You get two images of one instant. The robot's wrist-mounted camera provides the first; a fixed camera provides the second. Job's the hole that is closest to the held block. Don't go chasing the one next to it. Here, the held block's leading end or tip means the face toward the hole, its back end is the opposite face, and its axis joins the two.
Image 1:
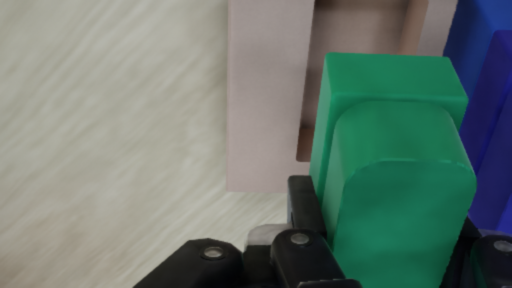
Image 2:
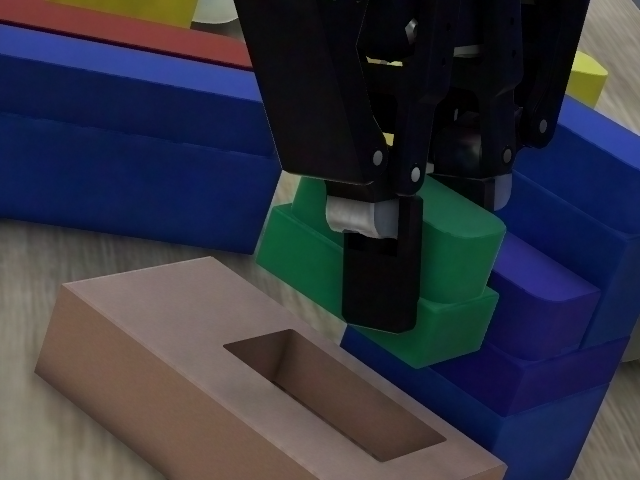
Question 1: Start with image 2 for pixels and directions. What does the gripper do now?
It's lined up and straight, so guide it straight in.
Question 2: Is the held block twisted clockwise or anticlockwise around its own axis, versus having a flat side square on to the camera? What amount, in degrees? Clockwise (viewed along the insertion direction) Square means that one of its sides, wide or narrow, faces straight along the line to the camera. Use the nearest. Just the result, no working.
clockwise, 32°
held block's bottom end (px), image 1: (367, 149)
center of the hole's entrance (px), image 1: (355, 89)
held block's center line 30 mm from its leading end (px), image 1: (384, 229)
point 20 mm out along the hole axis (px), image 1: (364, 128)
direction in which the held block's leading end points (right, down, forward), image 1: [0.01, -0.64, 0.77]
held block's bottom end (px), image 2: (366, 305)
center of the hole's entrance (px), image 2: (334, 392)
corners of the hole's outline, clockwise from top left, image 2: (220, 345), (291, 328), (449, 440), (380, 463)
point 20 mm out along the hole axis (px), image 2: (356, 334)
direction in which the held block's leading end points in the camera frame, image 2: [-0.29, 0.87, 0.39]
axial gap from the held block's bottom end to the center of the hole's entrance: 30 mm
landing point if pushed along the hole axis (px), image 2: (333, 392)
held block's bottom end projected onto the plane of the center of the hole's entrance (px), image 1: (354, 89)
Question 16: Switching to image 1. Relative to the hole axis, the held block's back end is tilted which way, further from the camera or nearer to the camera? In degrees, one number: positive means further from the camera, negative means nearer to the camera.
-1
